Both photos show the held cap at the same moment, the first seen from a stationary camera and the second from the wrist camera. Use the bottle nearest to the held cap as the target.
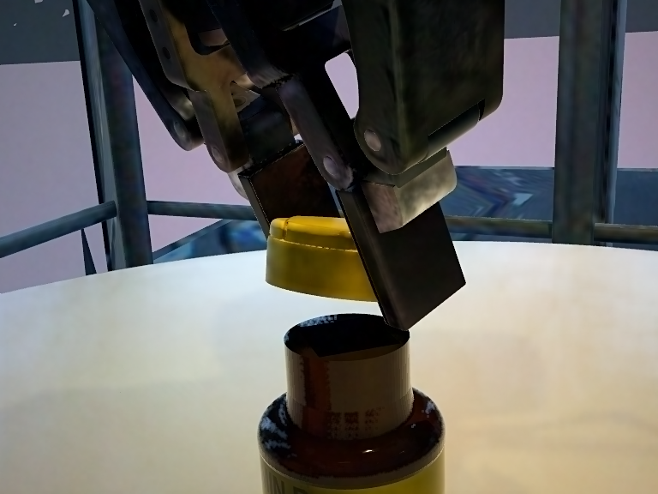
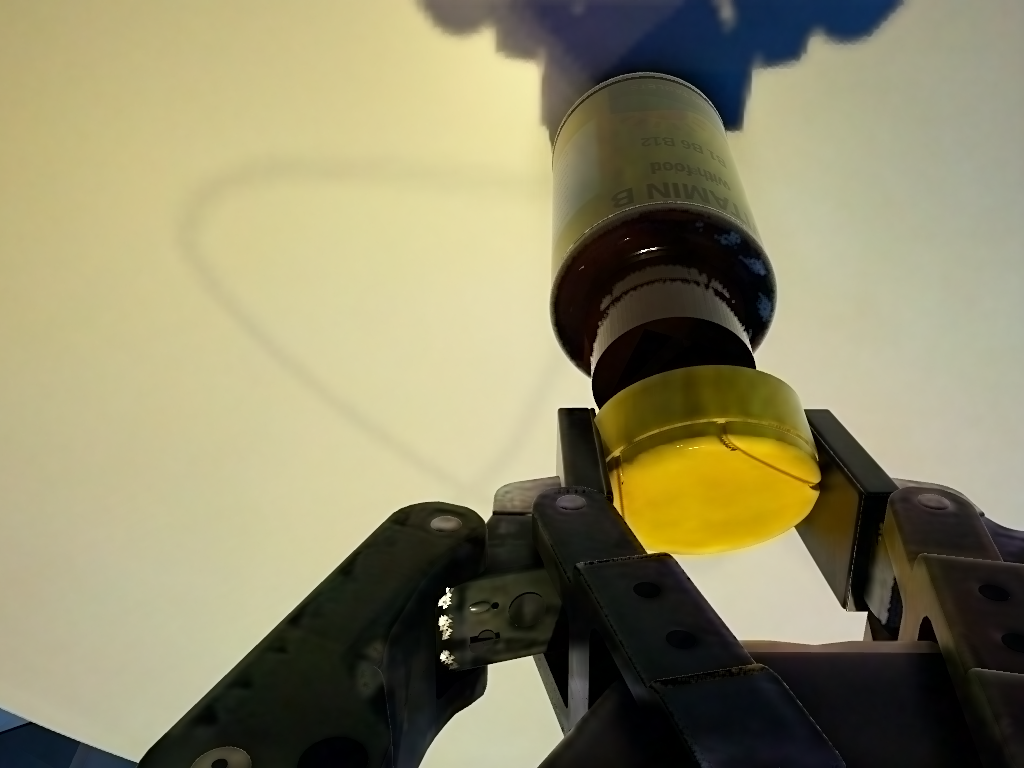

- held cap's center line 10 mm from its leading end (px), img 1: x=346, y=248
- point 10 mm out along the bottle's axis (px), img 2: x=678, y=416
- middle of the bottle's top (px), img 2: x=673, y=382
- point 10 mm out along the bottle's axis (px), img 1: x=344, y=298
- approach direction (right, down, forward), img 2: [0.04, -0.64, 0.77]
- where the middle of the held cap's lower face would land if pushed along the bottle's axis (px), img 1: x=343, y=330
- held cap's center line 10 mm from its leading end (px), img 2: x=702, y=475
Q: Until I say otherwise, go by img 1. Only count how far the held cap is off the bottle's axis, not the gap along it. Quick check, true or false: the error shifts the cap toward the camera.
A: False
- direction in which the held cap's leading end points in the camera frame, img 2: [-0.01, -0.80, 0.60]
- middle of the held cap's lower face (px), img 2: x=695, y=429
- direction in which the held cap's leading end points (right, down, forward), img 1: [-0.11, 0.99, 0.08]
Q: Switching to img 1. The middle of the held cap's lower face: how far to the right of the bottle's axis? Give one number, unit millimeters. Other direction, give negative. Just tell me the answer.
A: -0.6
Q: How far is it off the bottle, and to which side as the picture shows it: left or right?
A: 0.6 mm to the left
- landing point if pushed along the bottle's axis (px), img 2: x=688, y=388
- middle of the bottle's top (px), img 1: x=346, y=335
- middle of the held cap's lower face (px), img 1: x=341, y=287
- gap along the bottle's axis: 11.8 mm
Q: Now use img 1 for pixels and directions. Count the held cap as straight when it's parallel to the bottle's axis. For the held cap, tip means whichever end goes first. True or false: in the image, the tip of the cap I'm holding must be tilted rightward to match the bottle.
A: True
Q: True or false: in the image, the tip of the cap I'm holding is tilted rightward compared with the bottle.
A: False
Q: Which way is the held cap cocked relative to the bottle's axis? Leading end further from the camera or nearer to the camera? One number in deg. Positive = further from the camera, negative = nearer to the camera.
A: -10.4
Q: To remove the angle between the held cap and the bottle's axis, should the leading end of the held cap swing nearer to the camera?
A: no
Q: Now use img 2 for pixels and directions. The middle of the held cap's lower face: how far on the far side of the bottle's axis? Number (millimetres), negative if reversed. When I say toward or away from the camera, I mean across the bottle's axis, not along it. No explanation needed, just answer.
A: 2.1
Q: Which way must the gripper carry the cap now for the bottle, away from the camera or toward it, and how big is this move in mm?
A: Toward the camera, 2.1 mm.
